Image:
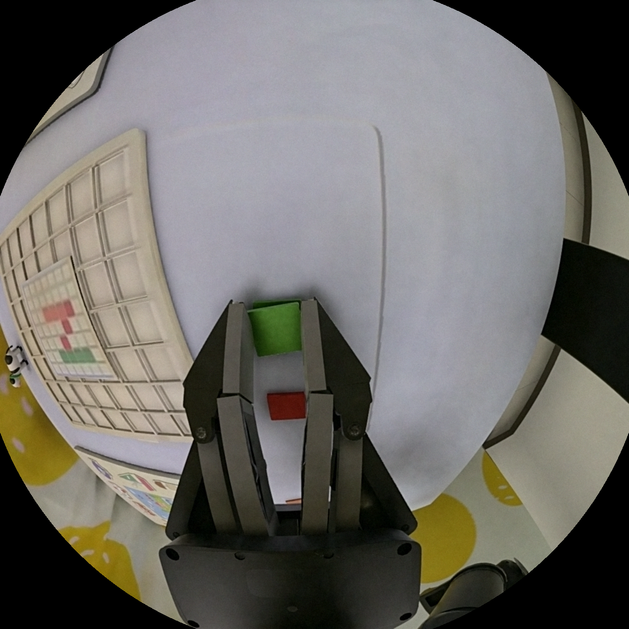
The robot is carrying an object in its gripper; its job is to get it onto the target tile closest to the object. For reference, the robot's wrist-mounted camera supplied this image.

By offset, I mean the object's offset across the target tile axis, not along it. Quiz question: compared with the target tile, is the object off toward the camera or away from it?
Toward it

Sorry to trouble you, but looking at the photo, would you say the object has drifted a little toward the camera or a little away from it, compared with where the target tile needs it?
toward

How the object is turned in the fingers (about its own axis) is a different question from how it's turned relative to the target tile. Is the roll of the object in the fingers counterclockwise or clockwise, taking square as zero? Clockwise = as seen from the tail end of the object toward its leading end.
counterclockwise

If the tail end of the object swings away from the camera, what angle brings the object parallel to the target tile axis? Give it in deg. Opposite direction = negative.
-2

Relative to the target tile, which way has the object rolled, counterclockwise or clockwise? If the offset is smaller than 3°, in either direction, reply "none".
counterclockwise
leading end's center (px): [277, 329]
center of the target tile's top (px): [278, 323]
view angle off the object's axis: 29°
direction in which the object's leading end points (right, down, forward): [-0.11, -0.43, 0.90]
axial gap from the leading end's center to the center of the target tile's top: 11.0 mm
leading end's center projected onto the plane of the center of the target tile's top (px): [277, 320]
